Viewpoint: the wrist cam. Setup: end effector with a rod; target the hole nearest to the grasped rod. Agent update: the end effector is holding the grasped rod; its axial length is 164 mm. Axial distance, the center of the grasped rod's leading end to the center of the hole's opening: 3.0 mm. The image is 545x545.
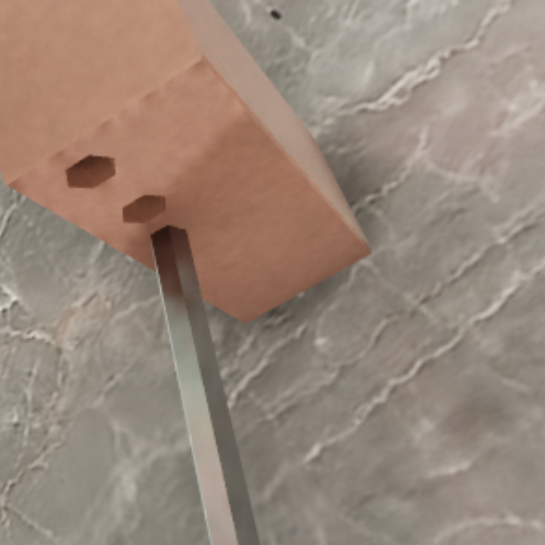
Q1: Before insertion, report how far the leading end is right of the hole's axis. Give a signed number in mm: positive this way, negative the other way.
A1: 1.4
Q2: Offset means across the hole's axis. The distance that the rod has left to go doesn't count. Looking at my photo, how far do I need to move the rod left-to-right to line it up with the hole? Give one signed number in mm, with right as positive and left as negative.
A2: -1.4 mm
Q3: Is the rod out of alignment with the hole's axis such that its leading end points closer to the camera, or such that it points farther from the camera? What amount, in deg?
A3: 15° farther
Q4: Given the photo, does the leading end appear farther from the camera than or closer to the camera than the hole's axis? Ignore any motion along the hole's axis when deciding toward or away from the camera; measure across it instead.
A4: Farther
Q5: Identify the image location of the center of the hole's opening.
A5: (144, 209)
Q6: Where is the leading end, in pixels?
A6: (168, 239)
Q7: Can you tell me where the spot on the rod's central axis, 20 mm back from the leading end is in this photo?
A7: (196, 366)
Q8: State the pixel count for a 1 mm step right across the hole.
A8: 8.1
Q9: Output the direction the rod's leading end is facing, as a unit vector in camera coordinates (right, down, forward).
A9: [-0.21, -0.76, 0.61]
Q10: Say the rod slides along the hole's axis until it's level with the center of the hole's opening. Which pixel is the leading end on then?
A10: (160, 219)
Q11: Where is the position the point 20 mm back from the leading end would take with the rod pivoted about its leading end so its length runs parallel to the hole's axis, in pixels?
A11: (226, 378)
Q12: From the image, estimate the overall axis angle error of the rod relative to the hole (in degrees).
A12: 17
